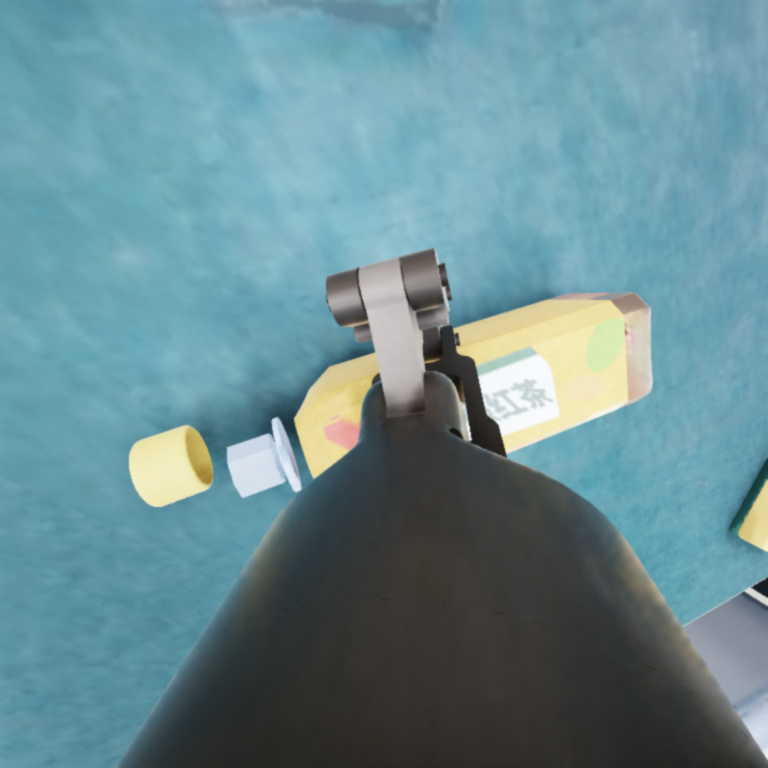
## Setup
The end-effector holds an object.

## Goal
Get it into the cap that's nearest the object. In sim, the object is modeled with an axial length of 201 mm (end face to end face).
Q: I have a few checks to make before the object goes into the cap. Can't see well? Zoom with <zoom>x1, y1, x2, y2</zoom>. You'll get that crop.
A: <zoom>100, 360, 350, 610</zoom>
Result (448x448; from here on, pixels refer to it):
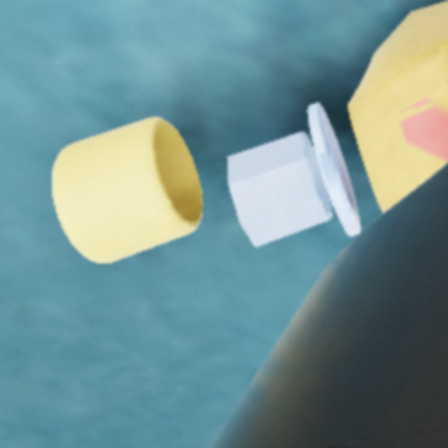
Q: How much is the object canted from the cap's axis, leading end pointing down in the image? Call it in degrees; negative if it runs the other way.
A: -1
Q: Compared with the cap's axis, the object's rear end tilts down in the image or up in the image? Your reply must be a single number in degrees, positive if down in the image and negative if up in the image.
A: 1
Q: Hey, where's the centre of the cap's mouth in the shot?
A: [179, 172]
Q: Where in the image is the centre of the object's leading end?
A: [245, 200]
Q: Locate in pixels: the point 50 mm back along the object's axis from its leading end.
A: [441, 131]
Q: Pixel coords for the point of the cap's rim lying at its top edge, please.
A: [162, 121]
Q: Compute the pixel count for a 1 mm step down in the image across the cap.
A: 4.2
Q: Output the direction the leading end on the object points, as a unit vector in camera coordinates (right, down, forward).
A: [-0.93, 0.31, -0.21]
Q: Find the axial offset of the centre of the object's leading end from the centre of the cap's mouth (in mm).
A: 12 mm
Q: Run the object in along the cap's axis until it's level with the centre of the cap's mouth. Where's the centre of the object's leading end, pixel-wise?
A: [194, 218]
